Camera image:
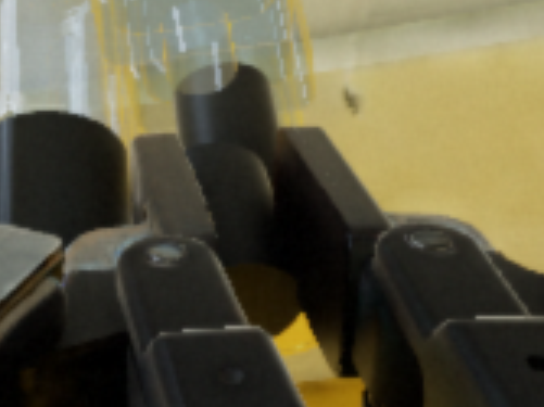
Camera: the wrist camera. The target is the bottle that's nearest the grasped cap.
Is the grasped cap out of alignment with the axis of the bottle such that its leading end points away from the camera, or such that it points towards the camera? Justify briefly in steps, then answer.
If it were straight, the grasped cap would be seen about 53° from end-on
It's seen about 43° from end-on
Its back end leans 53 - 43 = 10° towards the camera, so its leading end points away from the camera
So: away
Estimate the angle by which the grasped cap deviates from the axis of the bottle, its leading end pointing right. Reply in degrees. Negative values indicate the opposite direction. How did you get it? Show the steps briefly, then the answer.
Leading end at (209, 186)
20 mm back along its center line: (231, 272)
If it were straight, that would be at (223, 287)
The difference has a component of 9.9 px right
At about 6.52 px/mm, that's 9.9 / 6.52 = 1.5 mm
Its back end leans asin(1.5 / 20) = 4° that way, so its leading end points left
So: -4
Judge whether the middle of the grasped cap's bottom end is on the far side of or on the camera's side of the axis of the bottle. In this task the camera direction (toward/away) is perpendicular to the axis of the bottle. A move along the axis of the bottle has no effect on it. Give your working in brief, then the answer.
Leading end at (209, 186), bottle at (201, 71)
Gap along the axis ≈ 20.1 mm
Pushed straight on, it lands at (197, 98)
Its miss has a component of 26.3 px away from the camera
Scale that way ≈ 3.76 px/mm
Offset = 26.3 / 3.76 = 7.0 mm
So: far side
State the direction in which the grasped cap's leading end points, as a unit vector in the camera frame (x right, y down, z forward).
[-0.02, -0.62, 0.78]
